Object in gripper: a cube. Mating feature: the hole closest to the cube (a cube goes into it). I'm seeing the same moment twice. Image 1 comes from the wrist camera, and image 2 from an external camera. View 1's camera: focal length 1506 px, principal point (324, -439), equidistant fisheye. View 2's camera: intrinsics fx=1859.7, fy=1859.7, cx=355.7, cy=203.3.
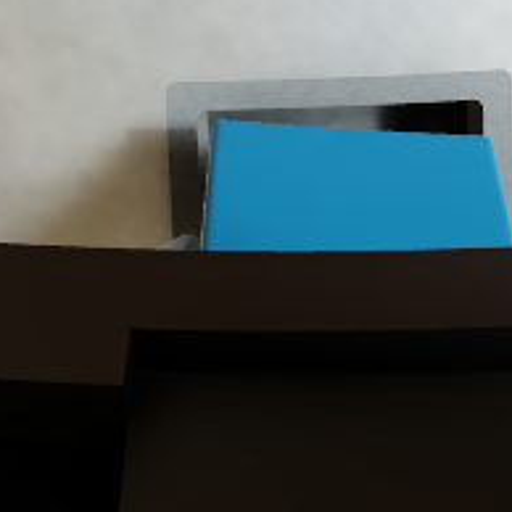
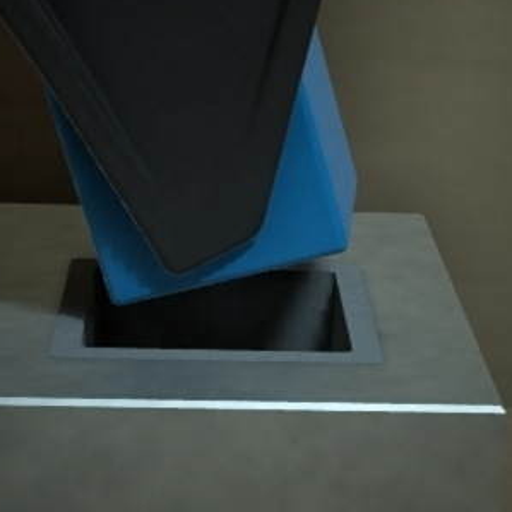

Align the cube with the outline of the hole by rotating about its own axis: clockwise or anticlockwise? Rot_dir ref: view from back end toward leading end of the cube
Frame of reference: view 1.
Anticlockwise
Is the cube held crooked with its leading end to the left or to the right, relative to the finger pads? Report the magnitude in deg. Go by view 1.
Unclear from this view: somewhere between 11° left and 17° right. I'd look again from closer, or from another side.
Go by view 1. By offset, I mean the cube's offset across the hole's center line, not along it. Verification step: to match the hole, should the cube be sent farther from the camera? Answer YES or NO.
YES
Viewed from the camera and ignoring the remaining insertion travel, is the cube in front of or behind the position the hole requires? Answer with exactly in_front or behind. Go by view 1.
in_front
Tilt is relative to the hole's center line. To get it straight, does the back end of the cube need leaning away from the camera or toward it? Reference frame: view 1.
Toward the camera
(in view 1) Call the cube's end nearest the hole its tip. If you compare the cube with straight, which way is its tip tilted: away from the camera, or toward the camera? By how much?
Toward the camera, 17 degrees
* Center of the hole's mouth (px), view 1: (344, 239)
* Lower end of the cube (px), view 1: (340, 236)
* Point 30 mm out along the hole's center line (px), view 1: (354, 331)
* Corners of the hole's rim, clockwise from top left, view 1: (196, 110), (483, 98), (488, 356), (209, 368)
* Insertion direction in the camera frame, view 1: [-0.02, 0.13, 0.99]
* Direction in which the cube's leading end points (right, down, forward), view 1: [-0.02, -0.17, 0.99]
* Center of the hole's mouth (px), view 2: (216, 306)
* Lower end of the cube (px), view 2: (242, 243)
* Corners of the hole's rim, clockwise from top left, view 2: (95, 265), (335, 271), (353, 352), (79, 347)
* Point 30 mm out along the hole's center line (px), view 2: (223, 74)
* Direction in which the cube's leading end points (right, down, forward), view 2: [0.25, 0.93, 0.27]
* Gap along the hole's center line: 8.3 mm
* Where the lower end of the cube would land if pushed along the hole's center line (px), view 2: (240, 305)
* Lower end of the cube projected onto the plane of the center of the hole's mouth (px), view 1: (338, 215)
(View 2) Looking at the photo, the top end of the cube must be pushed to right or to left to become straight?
right
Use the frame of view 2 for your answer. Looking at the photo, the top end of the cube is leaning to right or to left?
left
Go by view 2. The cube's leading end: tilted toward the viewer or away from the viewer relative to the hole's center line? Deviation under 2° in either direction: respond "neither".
neither
